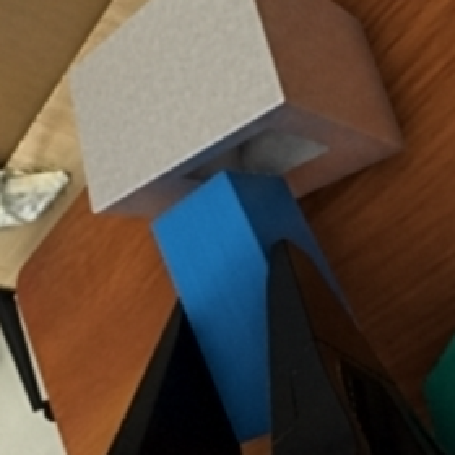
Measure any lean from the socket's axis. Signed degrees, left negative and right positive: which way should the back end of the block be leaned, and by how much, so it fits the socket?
-10°
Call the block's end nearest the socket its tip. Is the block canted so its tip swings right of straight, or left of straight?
Left
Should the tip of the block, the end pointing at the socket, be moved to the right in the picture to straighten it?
Yes
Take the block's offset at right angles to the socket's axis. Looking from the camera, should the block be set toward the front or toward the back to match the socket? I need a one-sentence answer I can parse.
It should be set toward the front.
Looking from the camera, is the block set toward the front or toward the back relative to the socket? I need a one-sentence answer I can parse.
It is set toward the back.
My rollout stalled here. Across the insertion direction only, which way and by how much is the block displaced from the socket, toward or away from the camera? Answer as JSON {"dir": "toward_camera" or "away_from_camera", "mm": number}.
{"dir": "away_from_camera", "mm": 5.8}
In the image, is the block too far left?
Yes
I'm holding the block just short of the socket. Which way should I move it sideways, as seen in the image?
Right.
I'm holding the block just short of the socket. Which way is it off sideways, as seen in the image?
Left.
